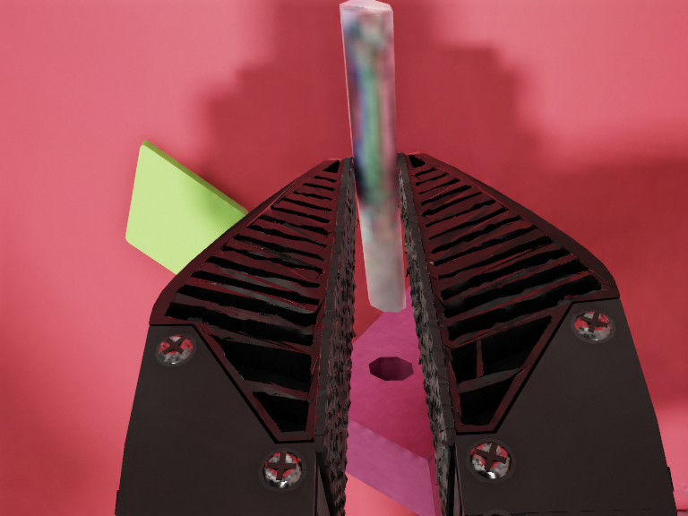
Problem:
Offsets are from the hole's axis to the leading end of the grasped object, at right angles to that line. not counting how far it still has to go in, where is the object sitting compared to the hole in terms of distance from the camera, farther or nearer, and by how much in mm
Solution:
nearer, 5.4 mm
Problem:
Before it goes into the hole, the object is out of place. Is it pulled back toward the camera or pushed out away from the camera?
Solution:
Pulled back
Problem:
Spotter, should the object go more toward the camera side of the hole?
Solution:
No
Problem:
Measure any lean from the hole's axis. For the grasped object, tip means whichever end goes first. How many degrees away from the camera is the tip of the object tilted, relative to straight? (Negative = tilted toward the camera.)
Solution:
7.7°
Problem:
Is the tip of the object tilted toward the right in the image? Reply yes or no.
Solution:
no
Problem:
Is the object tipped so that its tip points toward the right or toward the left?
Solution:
Its tip points toward the left.
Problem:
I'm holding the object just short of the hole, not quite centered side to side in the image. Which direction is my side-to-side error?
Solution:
Rightward.
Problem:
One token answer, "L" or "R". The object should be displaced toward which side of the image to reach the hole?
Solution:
L
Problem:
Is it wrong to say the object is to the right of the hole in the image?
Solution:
No
